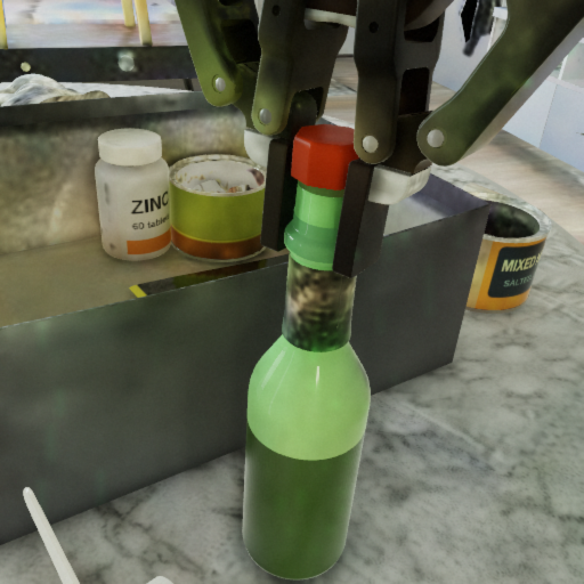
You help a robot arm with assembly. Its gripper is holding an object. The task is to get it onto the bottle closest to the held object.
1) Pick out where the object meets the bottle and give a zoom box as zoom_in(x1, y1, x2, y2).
zoom_in(260, 120, 410, 270)
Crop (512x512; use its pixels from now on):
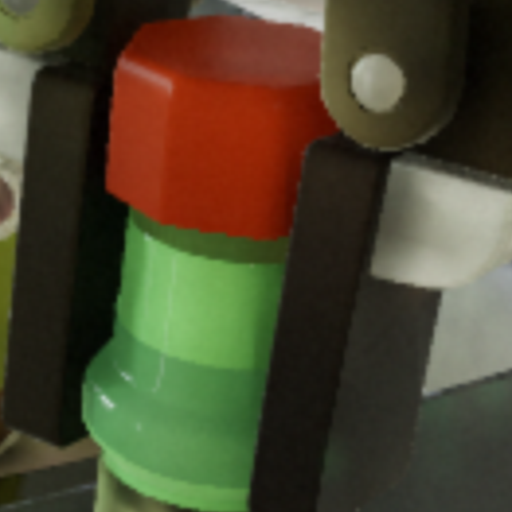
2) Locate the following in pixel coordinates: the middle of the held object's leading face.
(234, 190)
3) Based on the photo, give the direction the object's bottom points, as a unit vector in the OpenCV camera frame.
[-0.07, 0.85, 0.51]
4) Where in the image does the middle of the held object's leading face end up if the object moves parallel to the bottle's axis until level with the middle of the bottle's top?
(231, 222)
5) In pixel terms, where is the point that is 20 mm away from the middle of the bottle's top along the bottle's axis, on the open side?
(265, 10)
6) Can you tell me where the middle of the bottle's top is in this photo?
(243, 217)
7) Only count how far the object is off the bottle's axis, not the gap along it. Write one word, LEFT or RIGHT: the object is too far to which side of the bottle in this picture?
LEFT
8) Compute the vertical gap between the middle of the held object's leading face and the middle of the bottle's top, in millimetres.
3
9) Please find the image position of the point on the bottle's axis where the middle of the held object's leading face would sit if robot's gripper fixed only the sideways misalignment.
(246, 185)
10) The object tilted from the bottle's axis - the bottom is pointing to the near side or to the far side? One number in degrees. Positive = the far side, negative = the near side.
-1
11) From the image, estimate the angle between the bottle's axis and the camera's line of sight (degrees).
68
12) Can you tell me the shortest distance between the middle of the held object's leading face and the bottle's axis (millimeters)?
2
